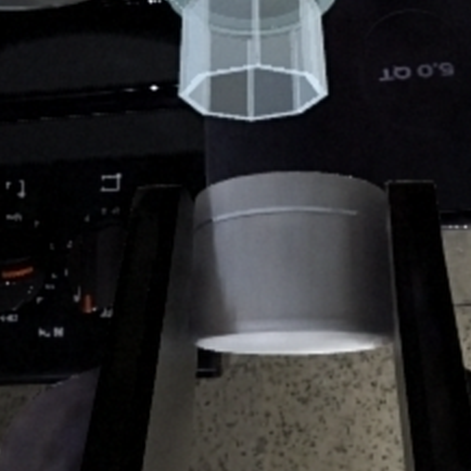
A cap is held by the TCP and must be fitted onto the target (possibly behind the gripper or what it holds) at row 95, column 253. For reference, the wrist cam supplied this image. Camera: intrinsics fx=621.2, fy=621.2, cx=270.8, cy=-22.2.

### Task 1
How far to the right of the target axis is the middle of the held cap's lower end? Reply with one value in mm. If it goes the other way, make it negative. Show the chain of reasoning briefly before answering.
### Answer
Leading end at (290, 201), target at (253, 95)
Gap along the axis ≈ 17.6 mm
Pushed straight on, it lands at (286, 99)
Its miss has a component of 32.5 px to the right
Scale that way ≈ 5.67 px/mm
Offset = 32.5 / 5.67 = 5.7 mm
=> 5.7
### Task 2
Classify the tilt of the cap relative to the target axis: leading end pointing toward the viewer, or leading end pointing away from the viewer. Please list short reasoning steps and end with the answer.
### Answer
If it were straight, the cap would be seen about 78° from end-on
It's seen about 74° from end-on
Its back end leans 78 - 74 = 4° toward the viewer, so its leading end points away from the viewer
=> away
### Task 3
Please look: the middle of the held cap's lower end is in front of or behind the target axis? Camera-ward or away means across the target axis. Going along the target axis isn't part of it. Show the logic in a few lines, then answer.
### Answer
Leading end at (290, 201), target at (253, 95)
Gap along the axis ≈ 17.6 mm
Pushed straight on, it lands at (286, 99)
Its miss has a component of 5.3 px away from the viewer
Scale that way ≈ 2.11 px/mm
Offset = 5.3 / 2.11 = 2.5 mm
=> behind
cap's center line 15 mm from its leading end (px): (294, 304)
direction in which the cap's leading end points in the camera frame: [-0.01, -0.81, 0.59]
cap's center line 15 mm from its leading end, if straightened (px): (295, 305)
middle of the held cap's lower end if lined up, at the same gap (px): (255, 199)
